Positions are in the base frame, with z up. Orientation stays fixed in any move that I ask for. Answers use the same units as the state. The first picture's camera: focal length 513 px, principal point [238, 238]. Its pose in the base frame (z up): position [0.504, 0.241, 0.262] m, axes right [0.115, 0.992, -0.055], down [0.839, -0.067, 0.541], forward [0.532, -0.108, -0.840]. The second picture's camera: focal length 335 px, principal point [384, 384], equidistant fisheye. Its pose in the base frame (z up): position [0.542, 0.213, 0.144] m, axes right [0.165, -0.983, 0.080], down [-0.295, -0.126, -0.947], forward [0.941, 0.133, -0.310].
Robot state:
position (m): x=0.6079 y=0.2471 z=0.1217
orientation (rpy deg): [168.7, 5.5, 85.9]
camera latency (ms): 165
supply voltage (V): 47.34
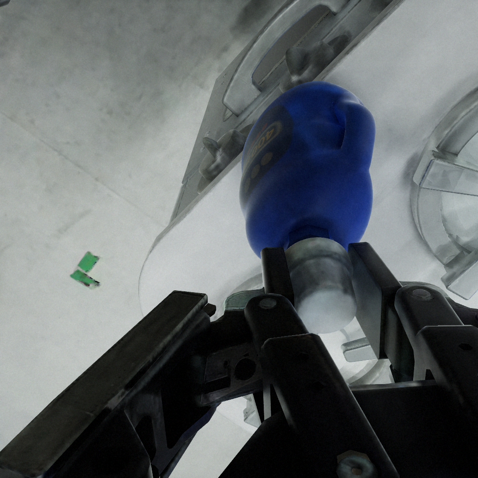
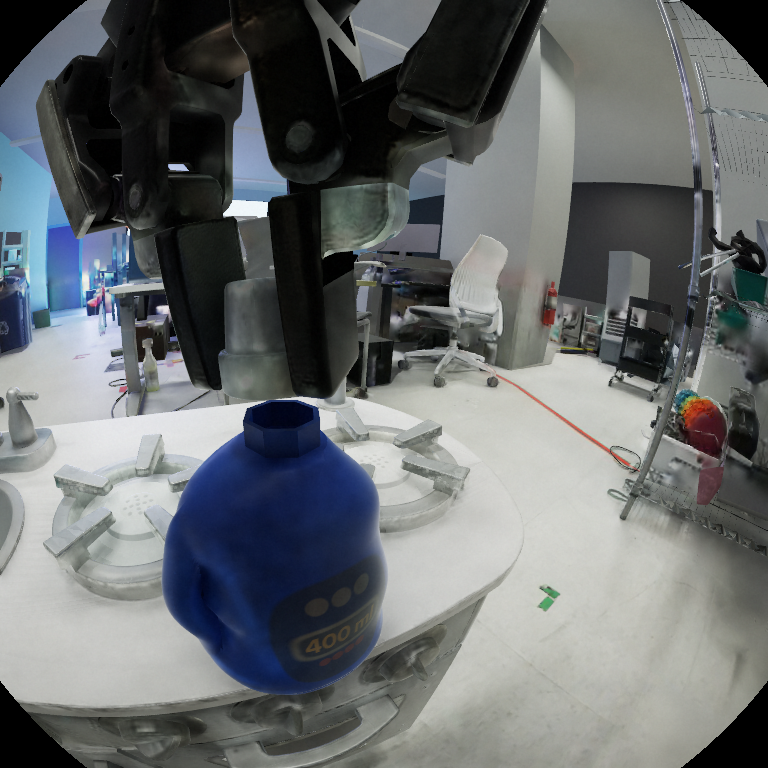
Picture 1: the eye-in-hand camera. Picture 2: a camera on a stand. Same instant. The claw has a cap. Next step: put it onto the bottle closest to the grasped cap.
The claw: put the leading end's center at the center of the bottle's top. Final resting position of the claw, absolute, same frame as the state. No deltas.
x=0.6097 y=0.2465 z=0.1137

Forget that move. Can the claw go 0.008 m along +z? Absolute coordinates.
x=0.6079 y=0.2471 z=0.1297
